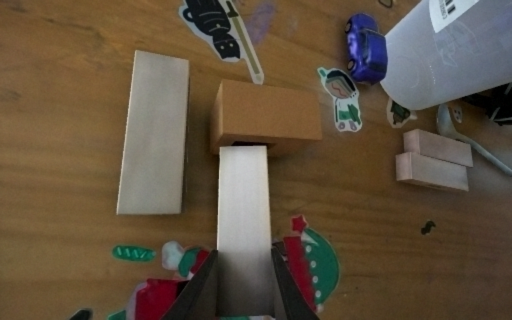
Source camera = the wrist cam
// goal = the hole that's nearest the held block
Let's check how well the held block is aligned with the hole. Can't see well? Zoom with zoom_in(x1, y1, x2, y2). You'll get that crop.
zoom_in(100, 80, 340, 320)
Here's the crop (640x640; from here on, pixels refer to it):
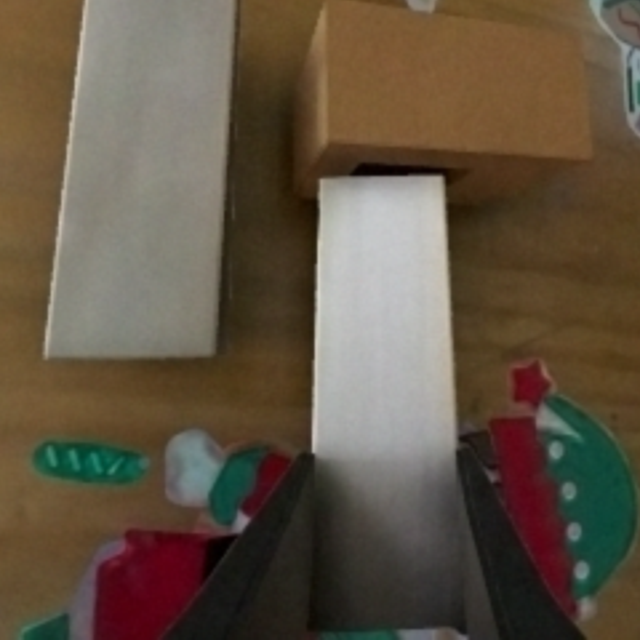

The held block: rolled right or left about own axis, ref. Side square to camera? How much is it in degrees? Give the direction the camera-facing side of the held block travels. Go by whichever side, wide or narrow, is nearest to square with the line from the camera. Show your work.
Across its leading end, its midline runs from [323, 189] to [442, 187]
Square to the camera, that would run from [323, 189] to [442, 188]
So it's rolled about 1° left
Answer: Left, 1°

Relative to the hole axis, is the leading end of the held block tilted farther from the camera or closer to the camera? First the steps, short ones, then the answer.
If it were straight, the held block would be seen about 77° from end-on
It's seen about 68° from end-on
Its rear end leans 77 - 68 = 9° closer to the camera, so its leading end points farther from the camera
Answer: Farther

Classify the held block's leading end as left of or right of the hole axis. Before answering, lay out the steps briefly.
Leading end at [383, 188], hole at [408, 175]
Gap along the axis ≈ 5.0 mm
Pushed straight in, it lands at [382, 165]
Its miss has a component of 25.6 px left
Scale that way ≈ 4.62 px/mm
Offset = 25.6 / 4.62 = 5.5 mm
Answer: Left

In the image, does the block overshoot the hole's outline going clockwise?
No.

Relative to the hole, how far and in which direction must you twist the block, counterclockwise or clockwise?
Twist it 17° clockwise.

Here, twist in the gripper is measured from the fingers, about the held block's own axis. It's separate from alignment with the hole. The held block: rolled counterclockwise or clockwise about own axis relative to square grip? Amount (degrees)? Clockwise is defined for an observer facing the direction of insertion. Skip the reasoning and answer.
Clockwise, 1°
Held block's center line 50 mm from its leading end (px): [386, 449]
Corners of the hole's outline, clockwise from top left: [360, 162], [476, 169], [448, 186], [344, 181]
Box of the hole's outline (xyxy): [344, 162, 476, 186]
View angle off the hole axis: 75°
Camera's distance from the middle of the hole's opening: 12.9 cm
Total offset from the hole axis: 10.4 mm
